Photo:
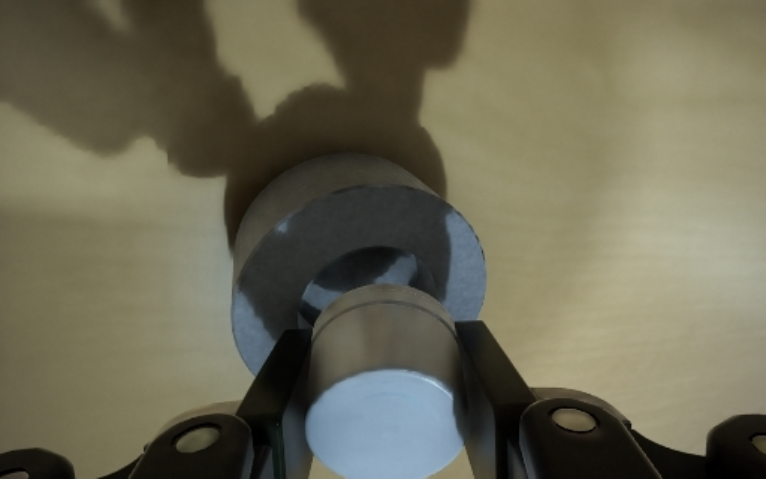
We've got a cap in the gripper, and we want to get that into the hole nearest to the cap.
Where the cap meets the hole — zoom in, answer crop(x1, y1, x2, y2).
crop(220, 169, 530, 479)
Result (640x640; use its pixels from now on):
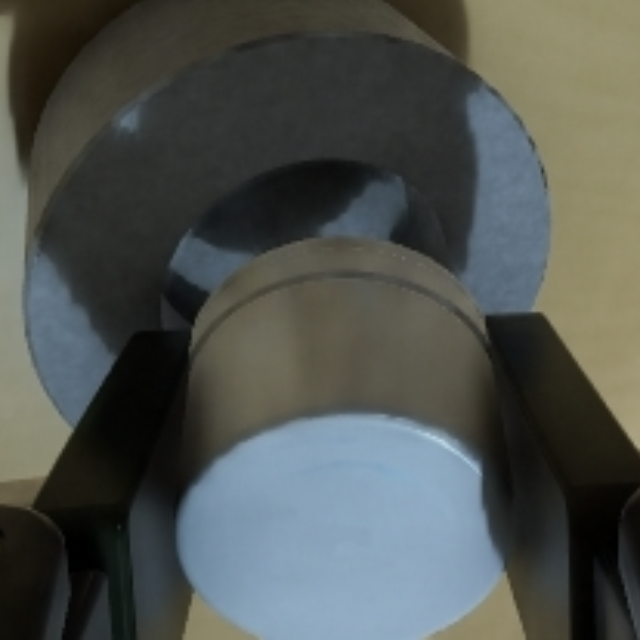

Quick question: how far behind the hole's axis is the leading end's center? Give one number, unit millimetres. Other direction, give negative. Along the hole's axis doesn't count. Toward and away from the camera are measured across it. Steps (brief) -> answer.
Leading end at [340, 363], hole at [310, 292]
Gap along the axis ≈ 13.2 mm
Pushed straight in, it lands at [308, 294]
Its miss has a component of 1.2 px away from the viewer
Scale that way ≈ 6.54 px/mm
Offset = 1.2 / 6.54 = 0.2 mm
Answer: 0.2

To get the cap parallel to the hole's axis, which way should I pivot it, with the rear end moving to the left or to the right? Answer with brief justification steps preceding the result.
Leading end at [340, 363]
20 mm back along its center line: [345, 514]
If it were straight, that would be at [406, 505]
The difference has a component of 58.9 px to the left
At about 11.46 px/mm, that's 58.9 / 11.46 = 5.1 mm
Its rear end leans asin(5.1 / 20) = 15° that way, so its leading end points to the right
Answer: right
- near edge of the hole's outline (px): [256, 175]
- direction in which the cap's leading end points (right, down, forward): [-0.02, -0.43, 0.90]
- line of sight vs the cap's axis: 40 degrees
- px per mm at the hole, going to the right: 8.2
